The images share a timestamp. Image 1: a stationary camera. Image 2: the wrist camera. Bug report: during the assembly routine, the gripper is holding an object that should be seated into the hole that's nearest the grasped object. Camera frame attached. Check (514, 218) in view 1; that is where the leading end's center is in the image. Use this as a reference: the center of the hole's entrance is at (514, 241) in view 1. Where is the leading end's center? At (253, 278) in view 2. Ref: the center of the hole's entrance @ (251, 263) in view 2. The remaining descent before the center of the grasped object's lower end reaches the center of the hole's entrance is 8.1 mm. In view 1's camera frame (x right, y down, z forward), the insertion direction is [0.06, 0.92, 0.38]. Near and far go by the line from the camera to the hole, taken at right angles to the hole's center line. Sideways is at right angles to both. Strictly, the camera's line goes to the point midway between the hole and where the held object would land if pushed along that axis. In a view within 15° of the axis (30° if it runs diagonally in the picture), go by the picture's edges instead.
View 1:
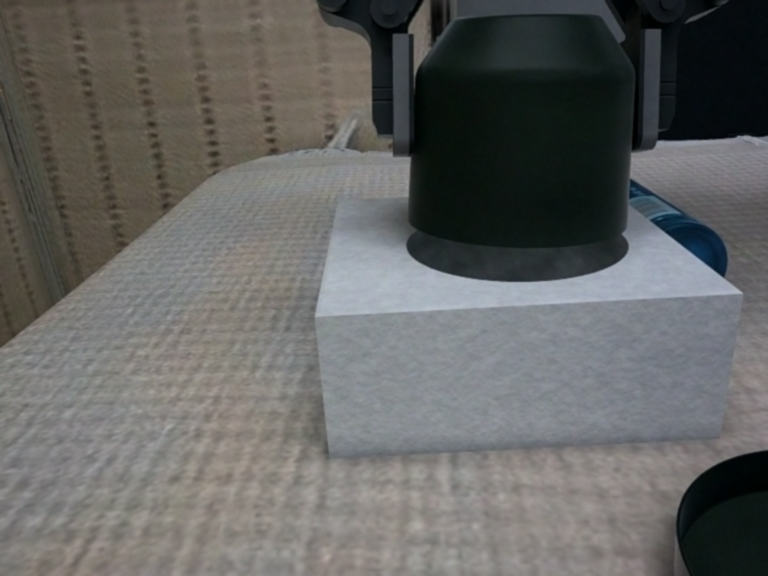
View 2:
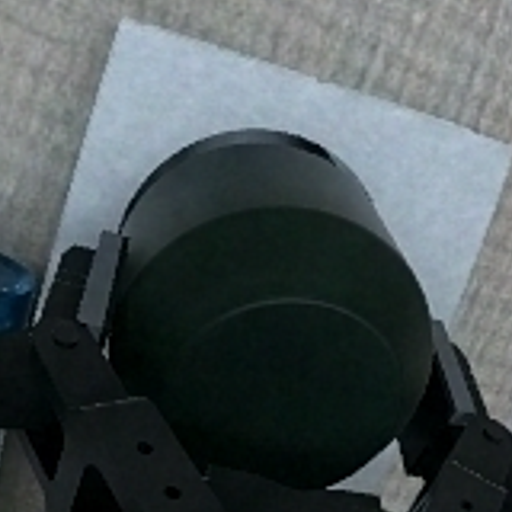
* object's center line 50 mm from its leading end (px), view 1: (522, 70)
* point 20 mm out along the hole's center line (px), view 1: (515, 186)
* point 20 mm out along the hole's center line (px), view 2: (263, 289)
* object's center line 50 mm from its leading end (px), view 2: (275, 366)
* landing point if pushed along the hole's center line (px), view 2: (249, 268)
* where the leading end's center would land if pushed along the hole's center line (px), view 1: (513, 239)

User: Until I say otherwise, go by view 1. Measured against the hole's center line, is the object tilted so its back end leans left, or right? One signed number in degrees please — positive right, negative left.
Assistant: 2

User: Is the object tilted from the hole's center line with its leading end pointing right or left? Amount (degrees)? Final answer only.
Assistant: left, 2°

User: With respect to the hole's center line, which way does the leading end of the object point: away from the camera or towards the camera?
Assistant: towards

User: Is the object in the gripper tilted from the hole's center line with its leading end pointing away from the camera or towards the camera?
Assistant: towards

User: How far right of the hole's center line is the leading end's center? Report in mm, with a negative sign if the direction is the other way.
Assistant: -0.1

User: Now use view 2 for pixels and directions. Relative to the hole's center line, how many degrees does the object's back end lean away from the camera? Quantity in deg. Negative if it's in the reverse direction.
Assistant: 0

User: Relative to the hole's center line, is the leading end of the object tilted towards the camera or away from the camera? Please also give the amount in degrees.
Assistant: 0°

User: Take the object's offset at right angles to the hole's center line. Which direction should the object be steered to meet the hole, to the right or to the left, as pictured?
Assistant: It should be steered to the right.
